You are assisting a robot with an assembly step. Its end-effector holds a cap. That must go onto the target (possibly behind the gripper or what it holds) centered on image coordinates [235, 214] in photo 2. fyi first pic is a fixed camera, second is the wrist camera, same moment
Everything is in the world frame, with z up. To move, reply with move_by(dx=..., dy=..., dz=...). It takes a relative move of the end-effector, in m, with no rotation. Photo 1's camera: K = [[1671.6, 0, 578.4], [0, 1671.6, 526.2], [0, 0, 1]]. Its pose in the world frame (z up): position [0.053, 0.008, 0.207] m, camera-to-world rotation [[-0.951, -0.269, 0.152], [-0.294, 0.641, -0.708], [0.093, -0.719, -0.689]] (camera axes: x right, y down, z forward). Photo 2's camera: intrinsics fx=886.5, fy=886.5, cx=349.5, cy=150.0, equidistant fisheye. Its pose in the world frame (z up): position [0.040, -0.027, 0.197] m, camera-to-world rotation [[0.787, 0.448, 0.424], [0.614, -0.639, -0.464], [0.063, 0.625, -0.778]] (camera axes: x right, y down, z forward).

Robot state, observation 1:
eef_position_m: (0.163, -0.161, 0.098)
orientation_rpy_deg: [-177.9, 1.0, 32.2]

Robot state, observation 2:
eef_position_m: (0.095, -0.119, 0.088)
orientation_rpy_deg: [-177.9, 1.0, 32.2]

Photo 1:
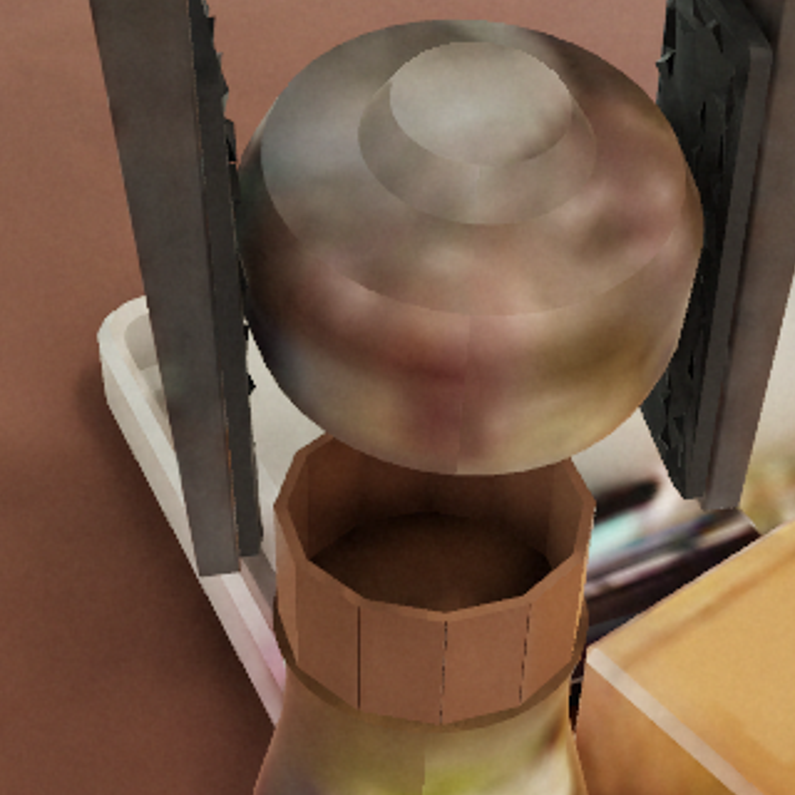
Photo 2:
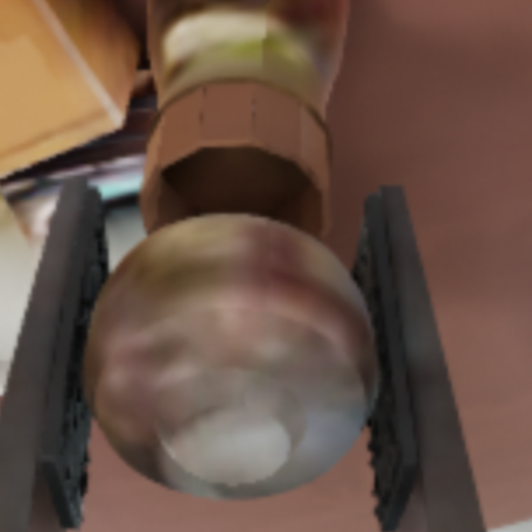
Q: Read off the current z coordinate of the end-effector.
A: 0.088 m

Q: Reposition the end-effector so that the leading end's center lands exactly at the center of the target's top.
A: move_by(dx=0.004, dy=-0.007, dz=-0.034)

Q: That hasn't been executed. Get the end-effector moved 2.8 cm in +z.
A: move_by(dx=0.000, dy=0.000, dz=0.028)

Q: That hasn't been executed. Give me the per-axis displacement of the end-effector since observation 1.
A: (-0.068, 0.042, -0.010)
